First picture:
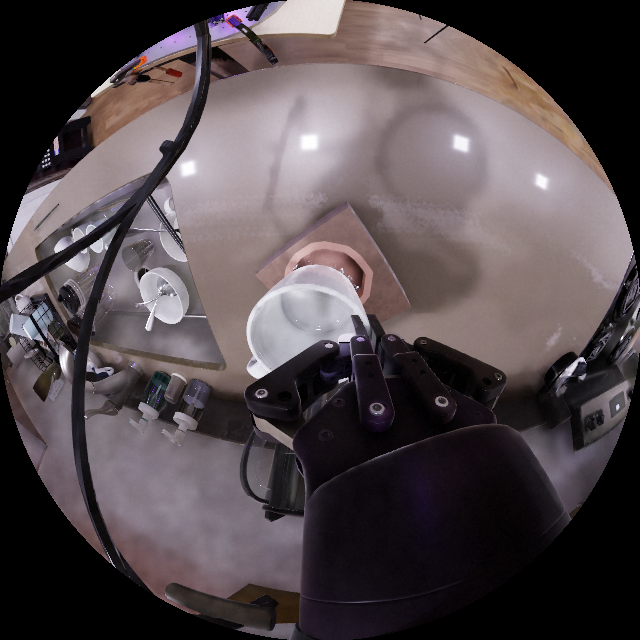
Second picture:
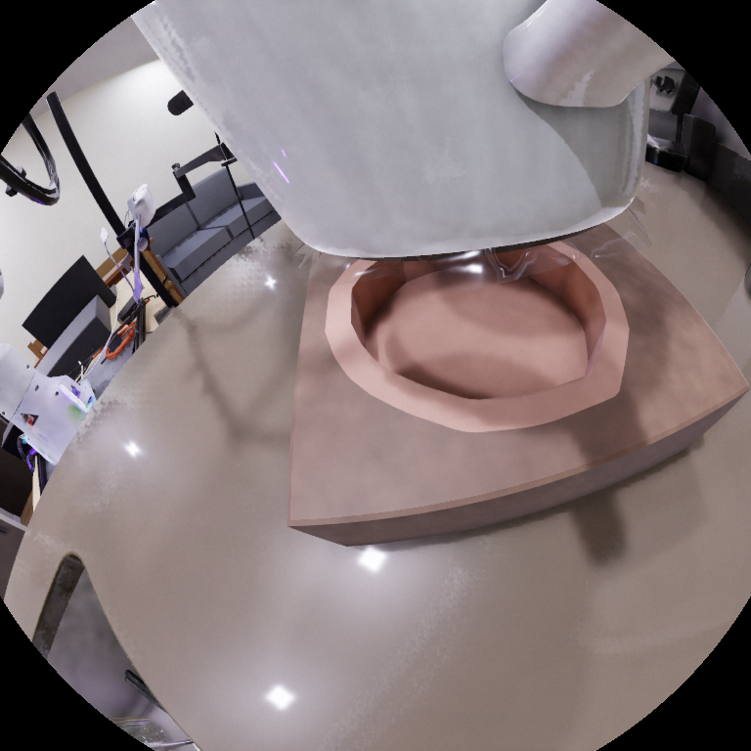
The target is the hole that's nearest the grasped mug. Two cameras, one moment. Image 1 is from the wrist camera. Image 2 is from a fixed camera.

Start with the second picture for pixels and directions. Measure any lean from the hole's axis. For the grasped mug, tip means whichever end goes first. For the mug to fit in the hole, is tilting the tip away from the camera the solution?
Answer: Yes
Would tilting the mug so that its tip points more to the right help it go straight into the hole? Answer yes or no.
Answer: no
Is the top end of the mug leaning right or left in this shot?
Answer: Left.
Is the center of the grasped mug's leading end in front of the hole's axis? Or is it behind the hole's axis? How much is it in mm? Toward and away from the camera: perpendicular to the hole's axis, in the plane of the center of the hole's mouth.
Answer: 7.6 mm in front
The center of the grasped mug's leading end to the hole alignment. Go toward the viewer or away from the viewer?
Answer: away
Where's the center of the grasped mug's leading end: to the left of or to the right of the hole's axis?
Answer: left
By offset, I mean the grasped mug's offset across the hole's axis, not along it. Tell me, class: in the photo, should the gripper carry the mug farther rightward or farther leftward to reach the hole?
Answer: It should carry it farther rightward.
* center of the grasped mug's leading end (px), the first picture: [317, 300]
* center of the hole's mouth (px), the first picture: [328, 284]
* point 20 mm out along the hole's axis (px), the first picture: [327, 294]
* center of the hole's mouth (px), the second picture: [481, 286]
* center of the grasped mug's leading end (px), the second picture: [465, 190]
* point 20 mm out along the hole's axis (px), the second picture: [481, 226]
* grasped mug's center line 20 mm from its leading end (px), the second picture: [442, 106]
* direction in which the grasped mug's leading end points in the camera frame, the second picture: [0.33, 0.63, 0.71]
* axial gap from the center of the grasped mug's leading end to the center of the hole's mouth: 32.9 mm
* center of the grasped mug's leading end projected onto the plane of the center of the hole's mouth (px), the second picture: [470, 301]
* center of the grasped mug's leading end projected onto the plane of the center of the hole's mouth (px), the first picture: [320, 283]
